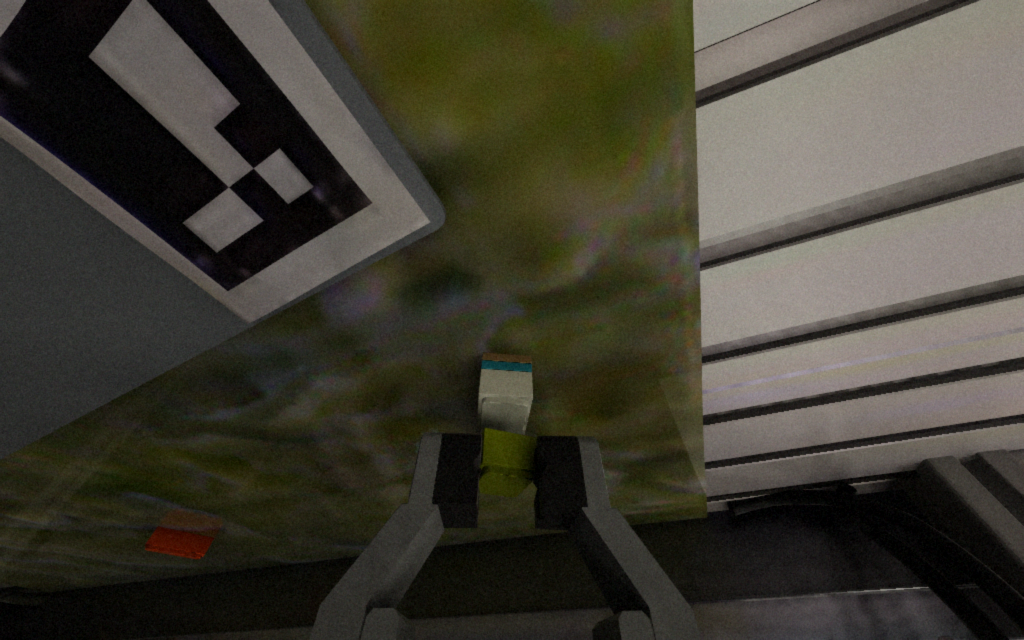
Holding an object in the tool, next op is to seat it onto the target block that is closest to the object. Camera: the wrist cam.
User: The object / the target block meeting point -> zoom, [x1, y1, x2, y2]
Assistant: [420, 370, 560, 510]
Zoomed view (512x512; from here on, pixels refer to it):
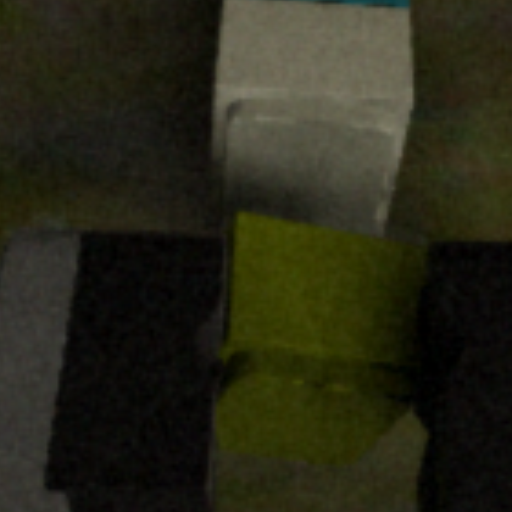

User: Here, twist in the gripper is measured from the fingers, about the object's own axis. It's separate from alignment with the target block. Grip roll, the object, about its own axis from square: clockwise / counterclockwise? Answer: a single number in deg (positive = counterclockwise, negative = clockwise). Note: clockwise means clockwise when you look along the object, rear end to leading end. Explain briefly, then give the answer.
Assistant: Across its leading end, its midline runs from (205, 257) to (393, 291)
Square in the fingers, that would run from (201, 272) to (400, 278)
So it's rolled about 17° clockwise
Final answer: -17

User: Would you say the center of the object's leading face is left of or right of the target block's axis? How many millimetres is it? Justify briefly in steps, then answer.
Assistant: Leading end at (301, 275), target block at (301, 199)
Gap along the axis ≈ 7.0 mm
Pushed straight on, it lands at (303, 197)
Its miss has a component of 2.6 px right
Scale that way ≈ 11.96 px/mm
Offset = 2.6 / 11.96 = 0.2 mm
Final answer: Right, 0.2 mm

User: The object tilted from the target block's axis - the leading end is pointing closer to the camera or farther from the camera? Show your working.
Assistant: If it were straight, the object would be seen about 61° from end-on
It's seen about 63° from end-on
Its rear end leans 63 - 61 = 2° farther from the camera, so its leading end points closer to the camera
Final answer: Closer

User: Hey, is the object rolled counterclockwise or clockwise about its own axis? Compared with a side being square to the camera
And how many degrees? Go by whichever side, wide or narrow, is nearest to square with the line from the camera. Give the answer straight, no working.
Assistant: Clockwise, 19°

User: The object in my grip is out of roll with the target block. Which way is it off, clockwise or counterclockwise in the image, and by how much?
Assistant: Clockwise, by 15°.

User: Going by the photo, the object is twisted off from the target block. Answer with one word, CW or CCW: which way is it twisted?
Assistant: CW

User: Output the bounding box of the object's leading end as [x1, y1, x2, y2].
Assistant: [178, 209, 432, 332]

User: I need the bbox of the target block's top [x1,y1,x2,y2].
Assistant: [214, 116, 399, 271]

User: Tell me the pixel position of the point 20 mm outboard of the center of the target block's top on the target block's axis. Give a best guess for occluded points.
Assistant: (292, 445)
